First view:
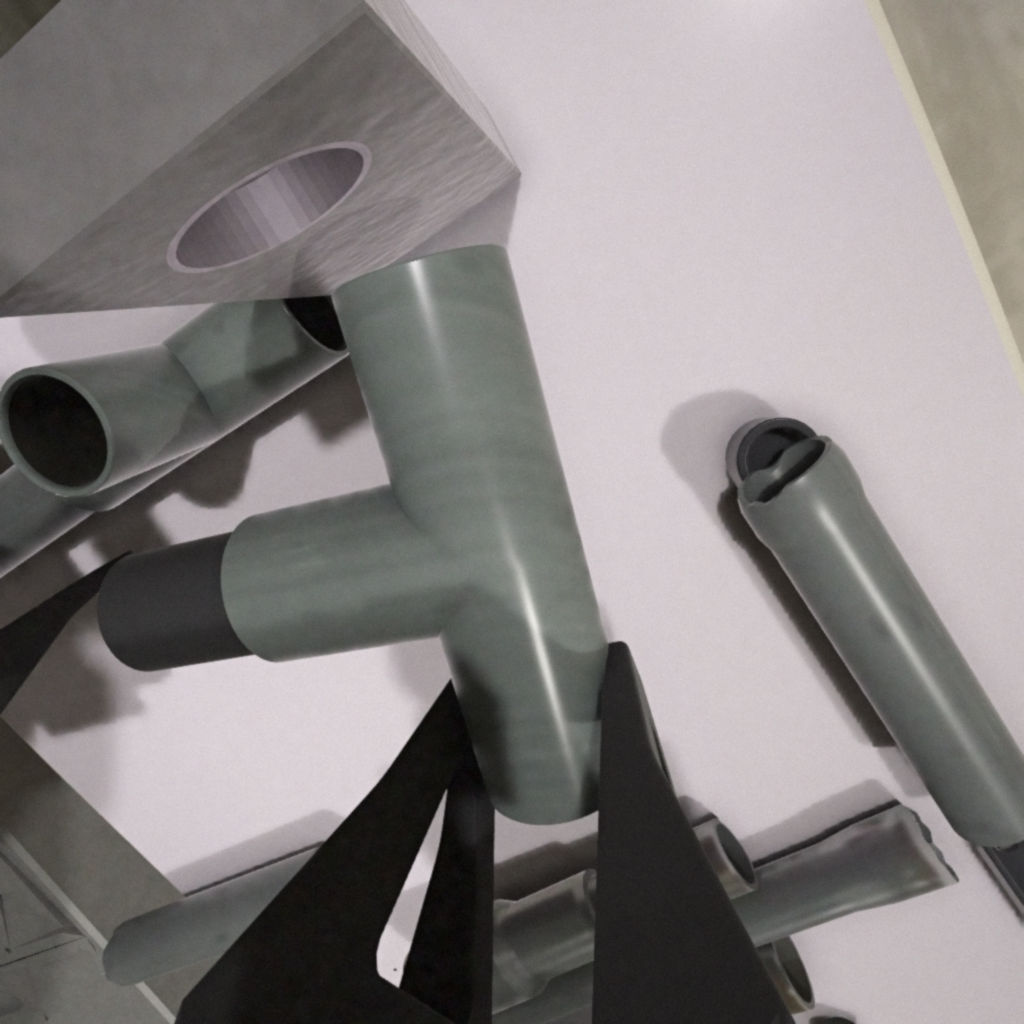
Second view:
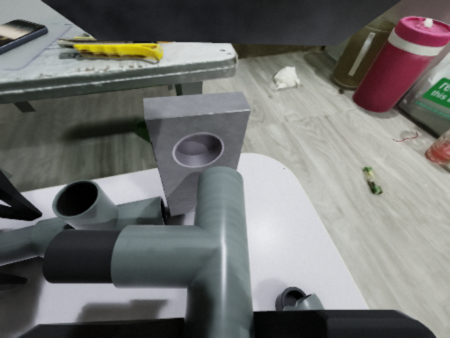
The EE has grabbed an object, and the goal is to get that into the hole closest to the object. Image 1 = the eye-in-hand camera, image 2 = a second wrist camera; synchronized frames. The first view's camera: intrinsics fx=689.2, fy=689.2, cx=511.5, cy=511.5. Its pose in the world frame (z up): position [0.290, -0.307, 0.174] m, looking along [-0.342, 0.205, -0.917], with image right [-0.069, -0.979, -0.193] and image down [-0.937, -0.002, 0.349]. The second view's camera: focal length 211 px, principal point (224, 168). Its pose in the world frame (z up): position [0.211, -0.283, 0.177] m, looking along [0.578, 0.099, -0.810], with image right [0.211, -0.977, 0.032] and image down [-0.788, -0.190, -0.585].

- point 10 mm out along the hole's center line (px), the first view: (309, 270)
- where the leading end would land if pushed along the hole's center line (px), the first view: (365, 179)
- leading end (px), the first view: (419, 271)
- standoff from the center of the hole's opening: 17.2 mm
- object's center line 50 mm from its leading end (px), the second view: (219, 253)
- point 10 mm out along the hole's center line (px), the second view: (201, 162)
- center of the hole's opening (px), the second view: (199, 151)
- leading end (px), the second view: (220, 180)
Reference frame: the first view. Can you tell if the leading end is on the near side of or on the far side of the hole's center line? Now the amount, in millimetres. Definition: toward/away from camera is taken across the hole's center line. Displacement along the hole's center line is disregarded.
far side, 9.9 mm
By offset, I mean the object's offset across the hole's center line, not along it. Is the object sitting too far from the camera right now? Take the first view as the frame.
Yes
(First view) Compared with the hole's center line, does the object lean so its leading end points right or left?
right
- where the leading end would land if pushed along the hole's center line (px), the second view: (215, 161)
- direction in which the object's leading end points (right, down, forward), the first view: [-0.26, -0.94, -0.22]
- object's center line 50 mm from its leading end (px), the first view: (495, 538)
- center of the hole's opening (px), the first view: (273, 211)
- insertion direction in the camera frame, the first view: [-0.50, -0.84, -0.21]
